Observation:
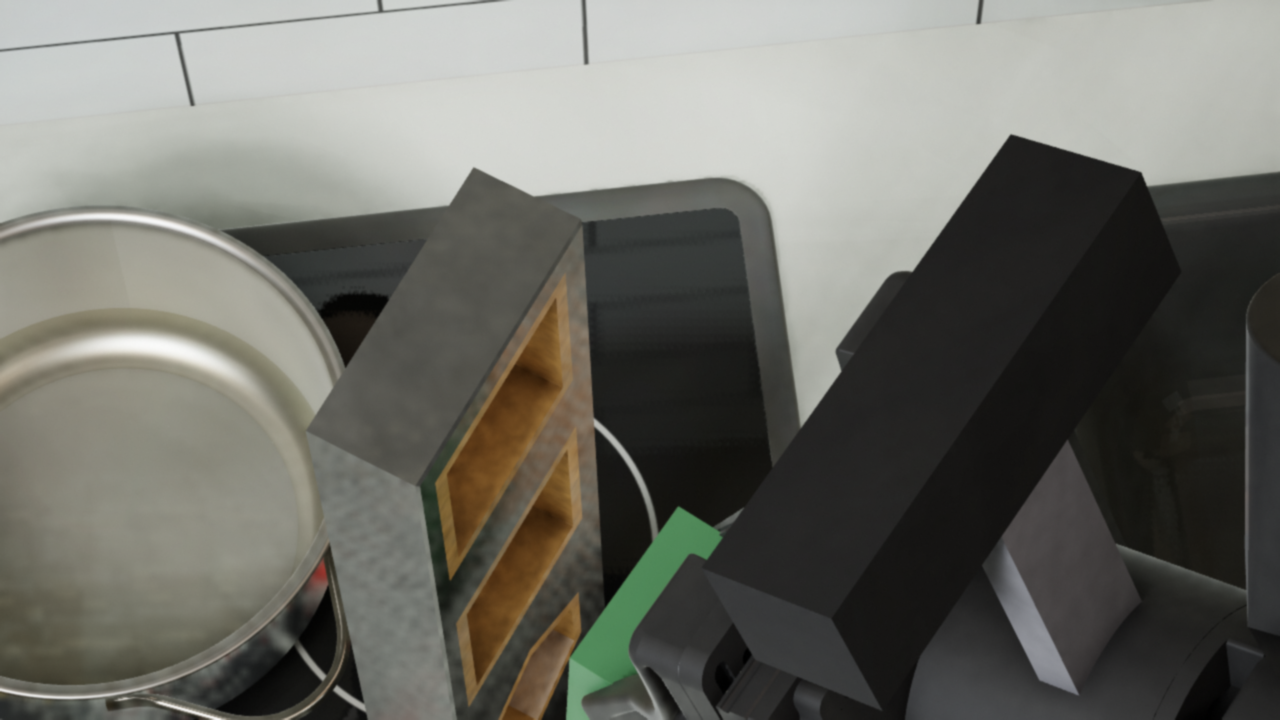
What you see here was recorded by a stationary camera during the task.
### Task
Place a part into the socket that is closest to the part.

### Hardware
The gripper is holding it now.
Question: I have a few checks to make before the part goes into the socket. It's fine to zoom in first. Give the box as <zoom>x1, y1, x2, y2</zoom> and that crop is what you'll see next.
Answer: <zoom>290, 220, 790, 720</zoom>
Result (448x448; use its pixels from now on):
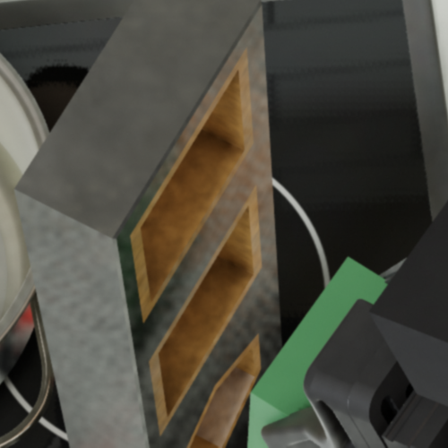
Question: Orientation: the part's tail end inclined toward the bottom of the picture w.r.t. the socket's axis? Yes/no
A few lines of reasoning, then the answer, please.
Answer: Leading end at (296, 355)
10 mm back along its center line: (335, 379)
If it were straight, that would be at (336, 375)
The difference has a component of 4.1 px toward the bottom of the picture
At about 4.59 px/mm, that's 4.1 / 4.59 = 0.9 mm
Its tail end leans asin(0.9 / 10) = 5° that way, so its leading end points toward the top of the picture
Final answer: yes
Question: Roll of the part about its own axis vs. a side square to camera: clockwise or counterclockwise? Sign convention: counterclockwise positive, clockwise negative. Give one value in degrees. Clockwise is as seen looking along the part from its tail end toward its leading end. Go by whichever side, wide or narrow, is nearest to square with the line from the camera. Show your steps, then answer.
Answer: Across its leading end, its midline runs from (248, 422) to (344, 288)
Square to the camera, that would run from (250, 429) to (342, 281)
So it's rolled about 19° clockwise
Final answer: -19
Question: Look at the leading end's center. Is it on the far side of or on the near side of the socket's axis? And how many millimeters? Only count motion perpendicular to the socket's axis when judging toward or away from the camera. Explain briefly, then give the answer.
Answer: Leading end at (296, 355), socket at (207, 312)
Gap along the axis ≈ 22.9 mm
Pushed straight in, it lands at (205, 308)
Its miss has a component of 3.4 px to the near side
Scale that way ≈ 0.99 px/mm
Offset = 3.4 / 0.99 = 3.4 mm
Final answer: near side, 3.4 mm
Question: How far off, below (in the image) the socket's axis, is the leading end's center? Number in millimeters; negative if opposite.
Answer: -0.5
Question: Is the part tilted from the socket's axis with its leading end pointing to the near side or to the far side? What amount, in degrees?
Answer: near side, 1°
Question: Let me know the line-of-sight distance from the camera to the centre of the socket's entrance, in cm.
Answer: 81.2 cm
